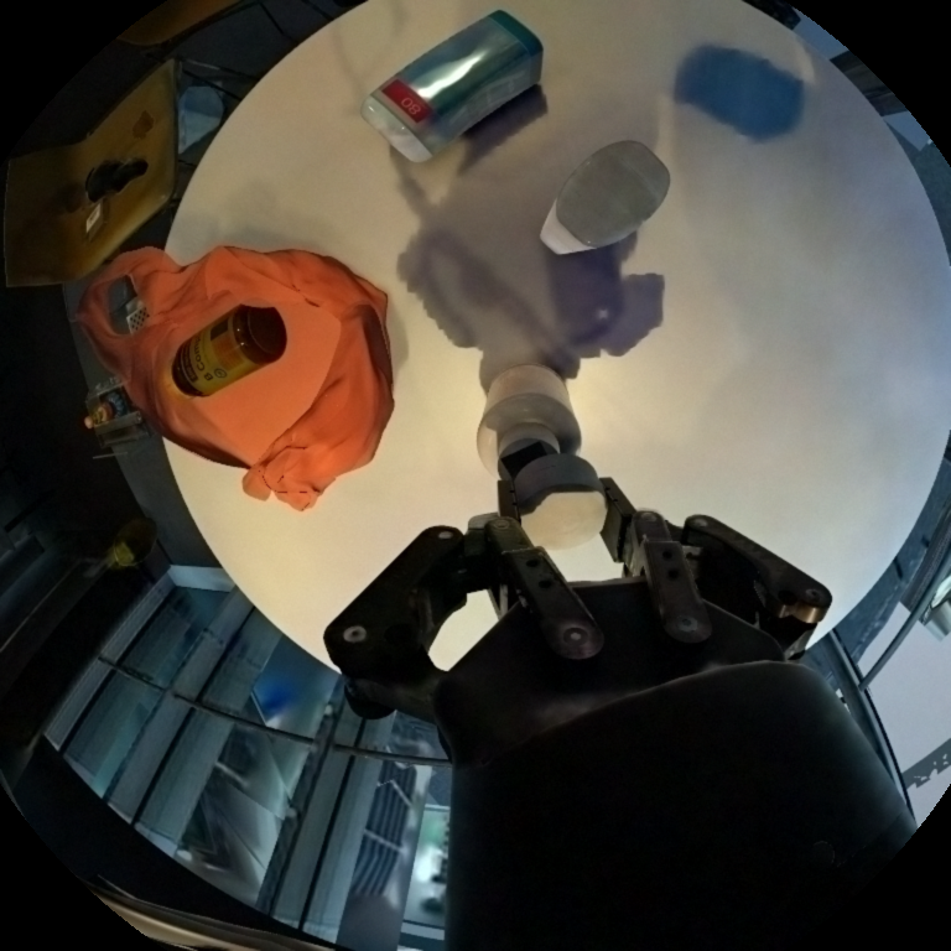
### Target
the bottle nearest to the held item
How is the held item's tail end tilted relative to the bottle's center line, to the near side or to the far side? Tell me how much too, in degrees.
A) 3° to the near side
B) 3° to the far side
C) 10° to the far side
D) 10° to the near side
C
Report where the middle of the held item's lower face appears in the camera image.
[555, 488]
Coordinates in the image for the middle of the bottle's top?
[529, 467]
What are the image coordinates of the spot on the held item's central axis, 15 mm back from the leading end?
[560, 513]
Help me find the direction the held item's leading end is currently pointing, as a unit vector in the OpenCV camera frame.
[0.01, -0.64, 0.77]
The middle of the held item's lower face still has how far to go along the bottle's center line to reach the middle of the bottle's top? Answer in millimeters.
19 mm
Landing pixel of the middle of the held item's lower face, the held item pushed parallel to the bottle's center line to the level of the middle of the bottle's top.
[553, 467]
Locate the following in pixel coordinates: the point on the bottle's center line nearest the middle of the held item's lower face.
[530, 488]
